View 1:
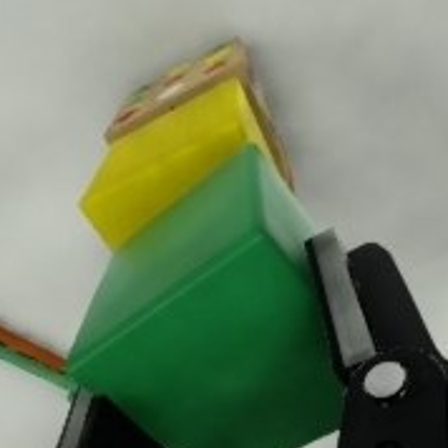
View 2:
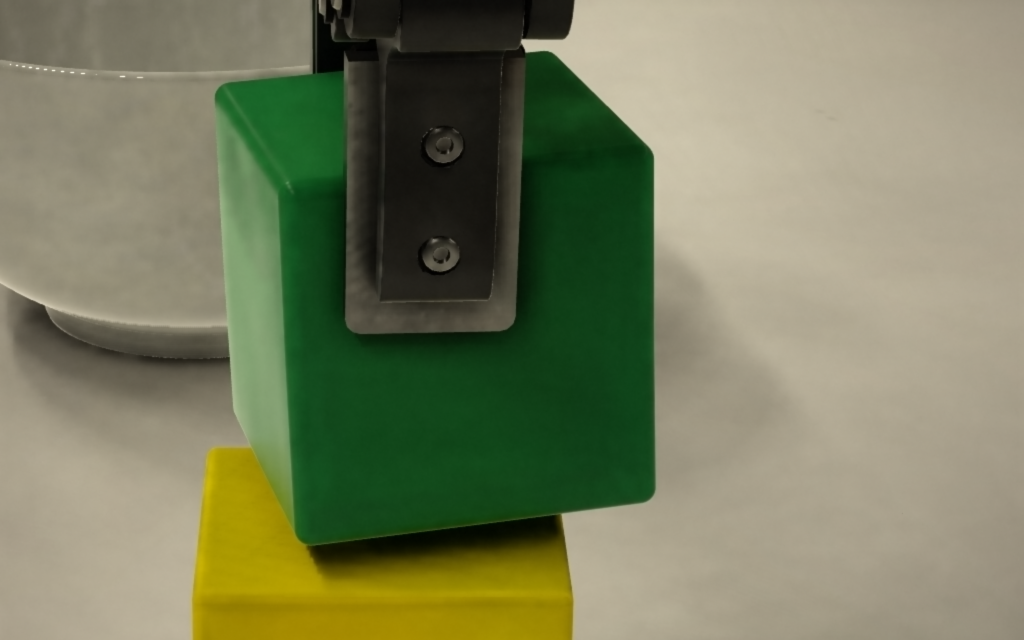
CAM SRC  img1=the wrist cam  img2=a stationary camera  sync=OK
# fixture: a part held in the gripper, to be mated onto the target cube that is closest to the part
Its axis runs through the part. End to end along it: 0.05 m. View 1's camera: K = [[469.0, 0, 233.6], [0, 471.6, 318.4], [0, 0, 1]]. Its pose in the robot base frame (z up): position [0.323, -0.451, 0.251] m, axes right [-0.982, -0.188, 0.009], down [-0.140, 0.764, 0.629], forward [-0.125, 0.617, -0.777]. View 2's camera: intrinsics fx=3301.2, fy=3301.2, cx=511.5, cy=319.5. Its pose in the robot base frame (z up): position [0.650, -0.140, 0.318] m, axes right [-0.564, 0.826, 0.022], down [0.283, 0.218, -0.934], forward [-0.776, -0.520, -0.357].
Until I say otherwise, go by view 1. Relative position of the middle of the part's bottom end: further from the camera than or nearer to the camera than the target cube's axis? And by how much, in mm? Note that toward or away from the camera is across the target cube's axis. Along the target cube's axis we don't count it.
Further, 3.0 mm

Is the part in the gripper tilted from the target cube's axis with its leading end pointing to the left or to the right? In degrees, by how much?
Right, 0.9°

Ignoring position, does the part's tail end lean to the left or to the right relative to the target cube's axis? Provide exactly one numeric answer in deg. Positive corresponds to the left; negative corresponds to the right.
+0.9

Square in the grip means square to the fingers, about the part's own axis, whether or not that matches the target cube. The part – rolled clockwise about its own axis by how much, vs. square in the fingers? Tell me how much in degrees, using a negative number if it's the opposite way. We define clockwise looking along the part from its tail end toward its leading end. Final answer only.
-7.0

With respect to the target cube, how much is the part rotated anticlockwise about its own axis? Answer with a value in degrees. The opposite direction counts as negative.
+12.1

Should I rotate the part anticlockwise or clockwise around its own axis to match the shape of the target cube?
Clockwise

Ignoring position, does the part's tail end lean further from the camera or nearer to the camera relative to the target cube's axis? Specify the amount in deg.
Nearer, 2.7°

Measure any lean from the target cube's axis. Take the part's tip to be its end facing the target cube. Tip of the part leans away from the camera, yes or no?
Yes

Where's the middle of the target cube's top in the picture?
(198, 242)

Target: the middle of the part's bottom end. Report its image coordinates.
(234, 262)

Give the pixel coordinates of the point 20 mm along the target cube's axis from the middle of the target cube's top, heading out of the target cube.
(194, 282)

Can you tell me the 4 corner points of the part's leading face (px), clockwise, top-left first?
(112, 248), (252, 136), (353, 275), (222, 354)

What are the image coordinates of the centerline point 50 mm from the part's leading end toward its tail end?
(234, 387)

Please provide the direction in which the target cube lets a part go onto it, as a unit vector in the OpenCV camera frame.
[-0.01, -0.63, 0.78]

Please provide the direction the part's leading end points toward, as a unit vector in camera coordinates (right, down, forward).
[0.00, -0.59, 0.81]

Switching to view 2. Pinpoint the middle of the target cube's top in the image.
(381, 515)

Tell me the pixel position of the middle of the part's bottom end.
(438, 460)

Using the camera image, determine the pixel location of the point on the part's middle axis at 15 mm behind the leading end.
(434, 359)

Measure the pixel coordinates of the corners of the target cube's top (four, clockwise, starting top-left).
(206, 443), (554, 444), (575, 595), (189, 595)

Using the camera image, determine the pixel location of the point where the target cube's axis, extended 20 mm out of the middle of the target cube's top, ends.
(383, 379)

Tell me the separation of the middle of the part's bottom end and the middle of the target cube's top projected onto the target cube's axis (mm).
4.8 mm

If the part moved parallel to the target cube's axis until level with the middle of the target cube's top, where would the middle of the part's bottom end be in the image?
(437, 493)

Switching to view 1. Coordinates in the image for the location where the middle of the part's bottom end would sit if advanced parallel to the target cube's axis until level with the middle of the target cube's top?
(234, 253)

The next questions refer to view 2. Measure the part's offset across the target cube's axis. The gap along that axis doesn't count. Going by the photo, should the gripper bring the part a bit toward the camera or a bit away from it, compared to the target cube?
A bit toward the camera, 7.9 mm.

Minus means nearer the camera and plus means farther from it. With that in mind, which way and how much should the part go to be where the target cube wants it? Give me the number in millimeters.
-7.9 mm
